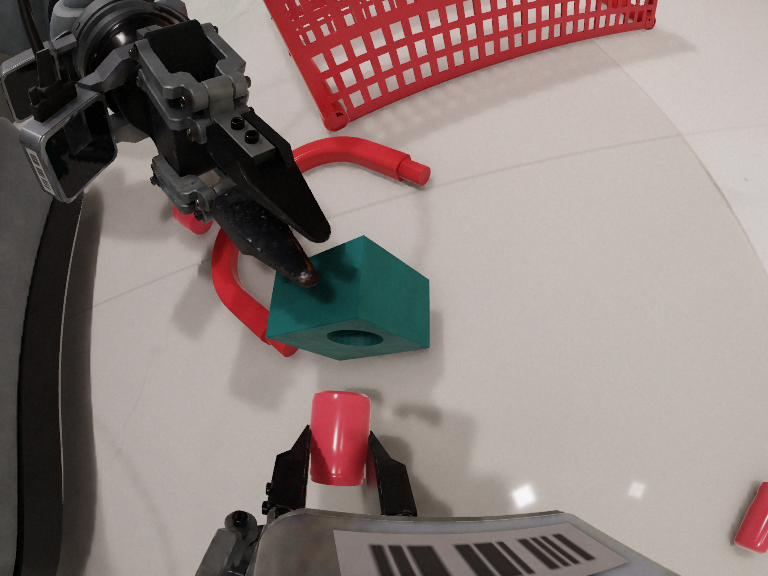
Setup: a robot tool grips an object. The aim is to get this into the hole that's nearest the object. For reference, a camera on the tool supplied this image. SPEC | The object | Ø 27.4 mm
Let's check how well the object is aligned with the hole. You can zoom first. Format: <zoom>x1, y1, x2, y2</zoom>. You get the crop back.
<zoom>170, 250, 440, 520</zoom>
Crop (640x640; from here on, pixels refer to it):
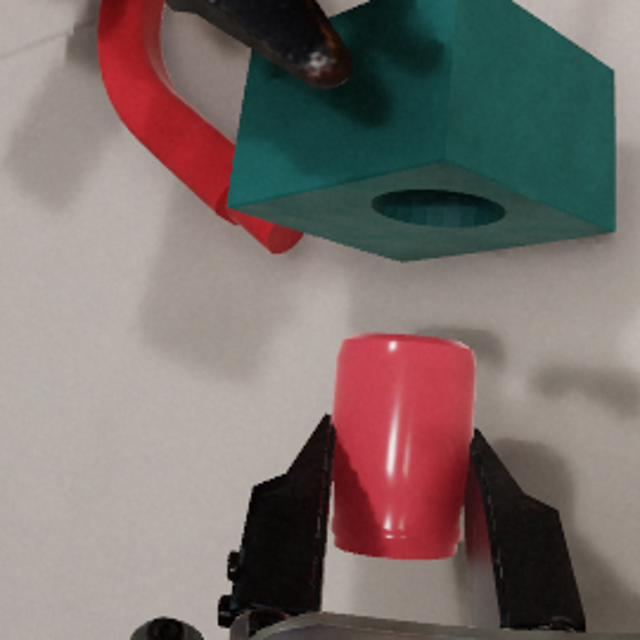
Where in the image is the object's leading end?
[408, 339]
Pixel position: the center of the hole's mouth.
[438, 209]
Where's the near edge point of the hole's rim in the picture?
[440, 190]
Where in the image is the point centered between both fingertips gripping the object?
[399, 429]
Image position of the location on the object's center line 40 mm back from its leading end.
[395, 539]
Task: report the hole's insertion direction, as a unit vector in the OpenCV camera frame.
[0.04, -0.91, 0.40]
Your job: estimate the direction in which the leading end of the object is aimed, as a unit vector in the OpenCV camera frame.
[0.05, -0.93, 0.36]
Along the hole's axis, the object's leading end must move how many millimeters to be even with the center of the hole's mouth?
29 mm
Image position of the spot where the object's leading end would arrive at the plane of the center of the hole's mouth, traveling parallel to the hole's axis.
[418, 201]
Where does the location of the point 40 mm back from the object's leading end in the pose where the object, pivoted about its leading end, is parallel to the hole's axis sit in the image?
[396, 540]
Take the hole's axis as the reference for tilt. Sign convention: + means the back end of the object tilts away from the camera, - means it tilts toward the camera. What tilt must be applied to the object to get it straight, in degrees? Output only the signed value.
-3
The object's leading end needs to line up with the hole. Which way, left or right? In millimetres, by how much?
right, 4 mm
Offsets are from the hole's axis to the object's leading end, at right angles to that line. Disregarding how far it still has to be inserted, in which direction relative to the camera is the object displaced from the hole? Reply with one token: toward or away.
toward
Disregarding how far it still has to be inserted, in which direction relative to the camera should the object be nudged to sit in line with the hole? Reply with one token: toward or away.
away
